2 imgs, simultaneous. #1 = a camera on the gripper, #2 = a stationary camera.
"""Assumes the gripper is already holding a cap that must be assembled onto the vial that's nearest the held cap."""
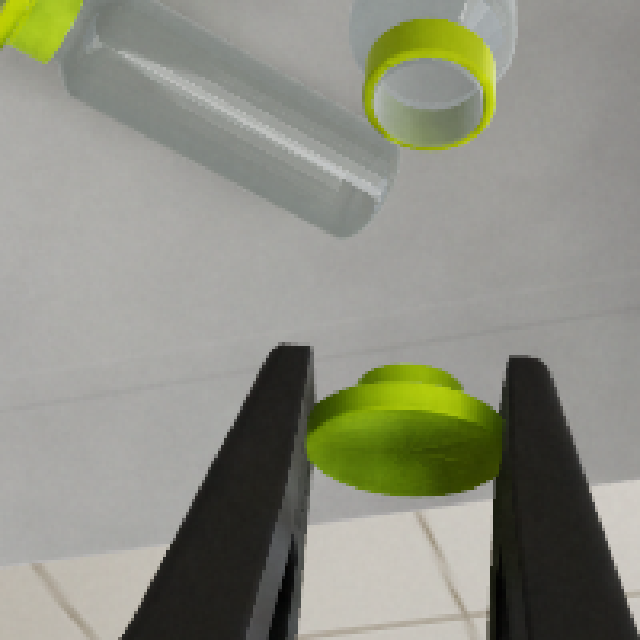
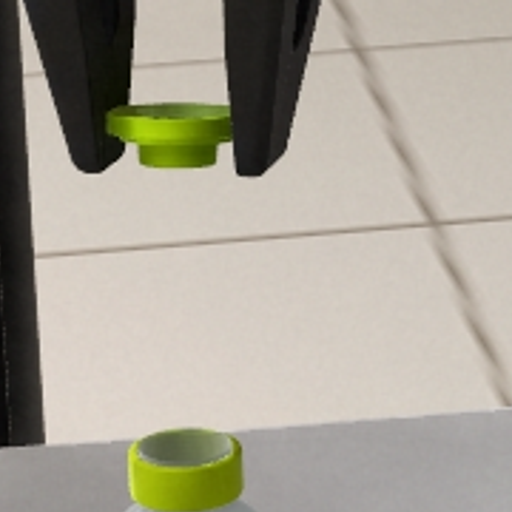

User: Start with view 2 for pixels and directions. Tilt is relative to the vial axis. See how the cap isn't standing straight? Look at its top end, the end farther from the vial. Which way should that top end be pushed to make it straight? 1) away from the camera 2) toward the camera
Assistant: 2

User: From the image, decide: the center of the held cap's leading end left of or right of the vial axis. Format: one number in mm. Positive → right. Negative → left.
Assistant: 0.6

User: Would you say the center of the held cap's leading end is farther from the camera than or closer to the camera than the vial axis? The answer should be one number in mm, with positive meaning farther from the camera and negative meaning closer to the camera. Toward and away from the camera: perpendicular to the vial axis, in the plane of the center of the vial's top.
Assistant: 2.7

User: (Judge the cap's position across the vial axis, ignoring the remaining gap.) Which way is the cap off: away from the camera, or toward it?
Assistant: away
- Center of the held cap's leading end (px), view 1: (410, 388)
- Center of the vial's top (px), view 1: (428, 103)
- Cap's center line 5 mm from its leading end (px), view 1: (407, 440)
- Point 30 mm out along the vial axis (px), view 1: (414, 316)
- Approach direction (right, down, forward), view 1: [0.03, -0.67, 0.74]
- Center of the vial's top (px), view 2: (185, 447)
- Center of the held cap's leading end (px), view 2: (177, 164)
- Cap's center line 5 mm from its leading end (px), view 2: (177, 123)
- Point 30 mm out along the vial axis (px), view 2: (175, 218)
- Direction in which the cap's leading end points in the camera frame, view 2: [0.00, 0.98, 0.21]
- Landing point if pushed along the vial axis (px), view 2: (189, 439)
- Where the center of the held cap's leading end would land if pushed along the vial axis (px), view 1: (427, 123)

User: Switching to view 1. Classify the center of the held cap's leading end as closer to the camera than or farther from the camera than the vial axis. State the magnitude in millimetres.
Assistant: 2.8 mm farther

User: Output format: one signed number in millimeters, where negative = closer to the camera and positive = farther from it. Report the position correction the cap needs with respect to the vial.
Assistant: -2.8
